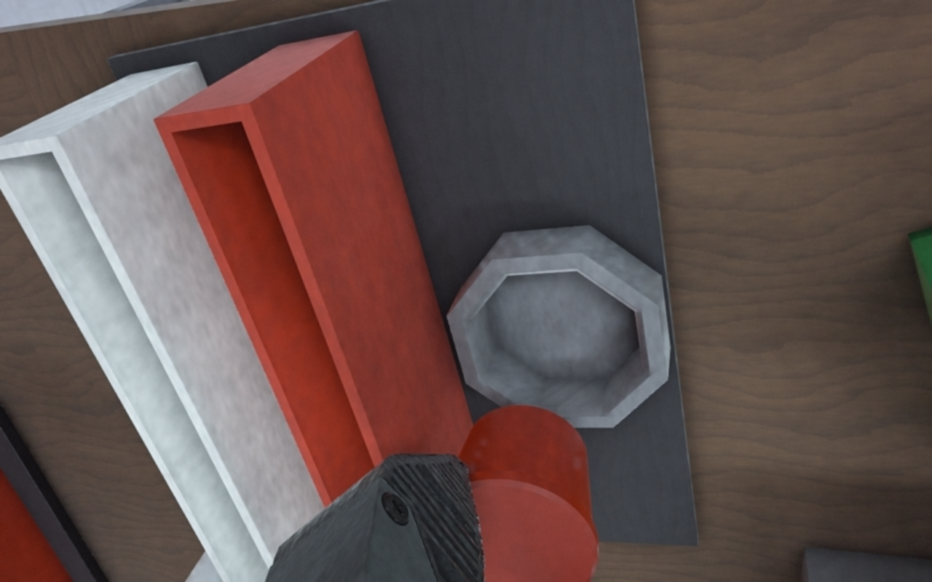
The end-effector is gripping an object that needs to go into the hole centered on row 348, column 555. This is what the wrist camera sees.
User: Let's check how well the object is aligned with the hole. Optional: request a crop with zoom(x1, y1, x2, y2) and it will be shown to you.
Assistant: zoom(280, 42, 820, 582)
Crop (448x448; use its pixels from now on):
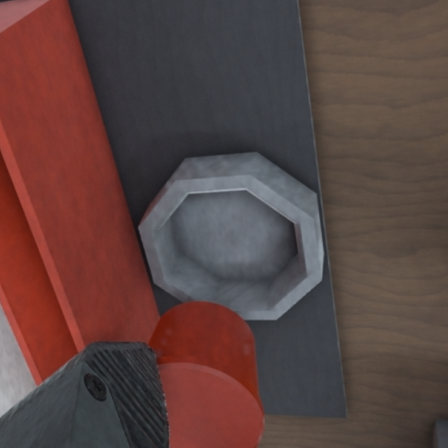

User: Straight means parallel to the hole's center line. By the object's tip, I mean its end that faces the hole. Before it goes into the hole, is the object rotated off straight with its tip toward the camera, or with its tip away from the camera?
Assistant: It's rotated with its tip away from the camera.

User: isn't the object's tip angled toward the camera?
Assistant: no

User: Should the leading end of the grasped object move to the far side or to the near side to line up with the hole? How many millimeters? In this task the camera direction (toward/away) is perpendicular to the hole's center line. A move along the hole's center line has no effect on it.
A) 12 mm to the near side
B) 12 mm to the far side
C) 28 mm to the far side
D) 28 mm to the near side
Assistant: D

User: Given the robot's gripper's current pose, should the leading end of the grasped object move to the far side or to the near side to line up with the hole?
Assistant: Near side
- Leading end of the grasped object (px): (204, 341)
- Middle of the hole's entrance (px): (228, 254)
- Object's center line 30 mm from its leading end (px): (191, 411)
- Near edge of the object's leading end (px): (215, 302)
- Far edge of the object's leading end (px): (193, 378)
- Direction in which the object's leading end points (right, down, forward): [0.19, -0.46, 0.87]
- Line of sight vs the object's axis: 40 deg
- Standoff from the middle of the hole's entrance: 11 mm
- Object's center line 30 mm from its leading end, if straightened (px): (182, 416)
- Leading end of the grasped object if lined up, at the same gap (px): (221, 276)
